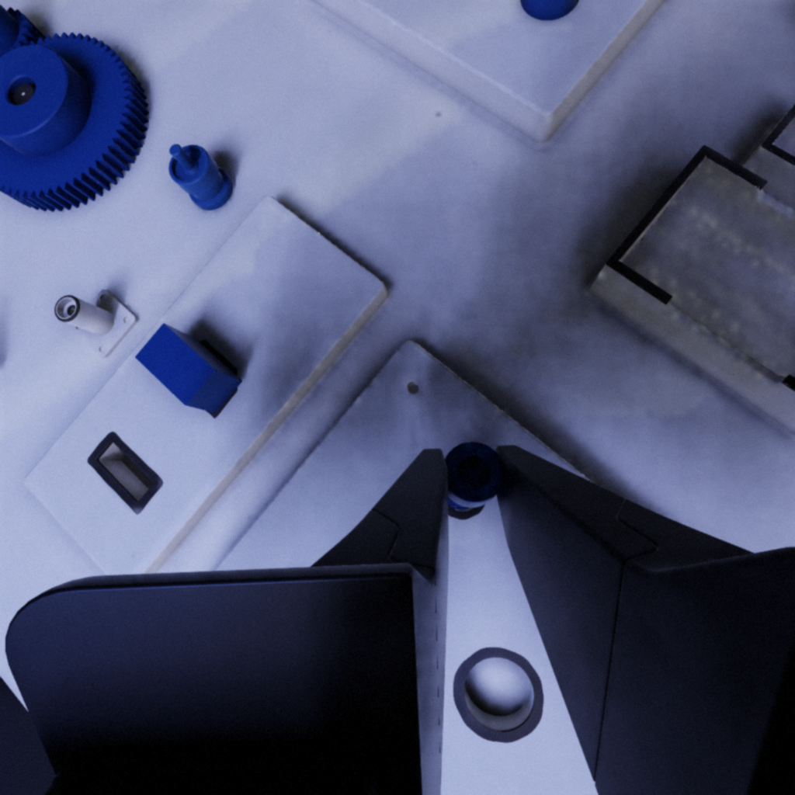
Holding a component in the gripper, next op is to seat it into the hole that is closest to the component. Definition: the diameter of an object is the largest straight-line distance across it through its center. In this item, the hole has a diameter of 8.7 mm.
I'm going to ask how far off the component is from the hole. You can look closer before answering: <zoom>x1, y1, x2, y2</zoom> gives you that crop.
<zoom>410, 450, 510, 550</zoom>
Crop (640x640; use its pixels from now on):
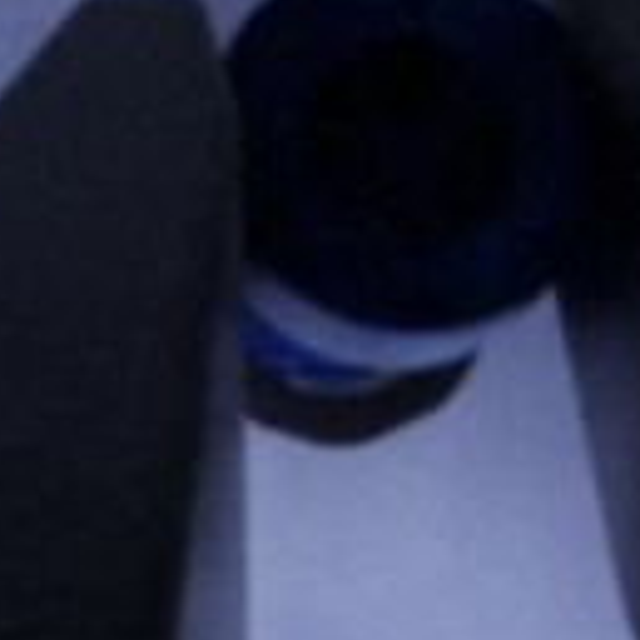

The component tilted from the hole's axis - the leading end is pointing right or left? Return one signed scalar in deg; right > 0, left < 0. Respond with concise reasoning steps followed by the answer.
Leading end at (325, 285)
20 mm back along its center line: (372, 196)
If it were straight, that would be at (312, 311)
The difference has a component of 62.5 px right
At about 29.2 px/mm, that's 62.5 / 29.2 = 2.1 mm
Its tail end leans asin(2.1 / 20) = 6° that way, so its leading end points left
Final answer: -6

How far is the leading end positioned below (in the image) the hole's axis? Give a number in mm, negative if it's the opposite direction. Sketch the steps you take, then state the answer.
Leading end at (325, 285), hole at (336, 286)
Gap along the axis ≈ 2.6 mm
Pushed straight in, it lands at (326, 282)
Its miss has a component of 4.0 px toward the top of the picture
Scale that way ≈ 24.75 px/mm
Offset = 4.0 / 24.75 = 0.2 mm
Final answer: -0.2

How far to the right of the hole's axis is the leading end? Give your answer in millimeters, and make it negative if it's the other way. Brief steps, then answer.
Leading end at (325, 285), hole at (336, 286)
Gap along the axis ≈ 2.6 mm
Pushed straight in, it lands at (326, 282)
Its miss has a component of 9.4 px left
Scale that way ≈ 24.31 px/mm
Offset = 9.4 / 24.31 = 0.4 mm
Final answer: -0.4

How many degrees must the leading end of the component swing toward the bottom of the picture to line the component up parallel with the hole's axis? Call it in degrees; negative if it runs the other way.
-11

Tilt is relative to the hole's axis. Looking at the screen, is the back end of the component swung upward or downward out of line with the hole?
upward
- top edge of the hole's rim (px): (333, 177)
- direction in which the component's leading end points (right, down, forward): [0.04, 0.34, 0.94]
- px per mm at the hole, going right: 24.3
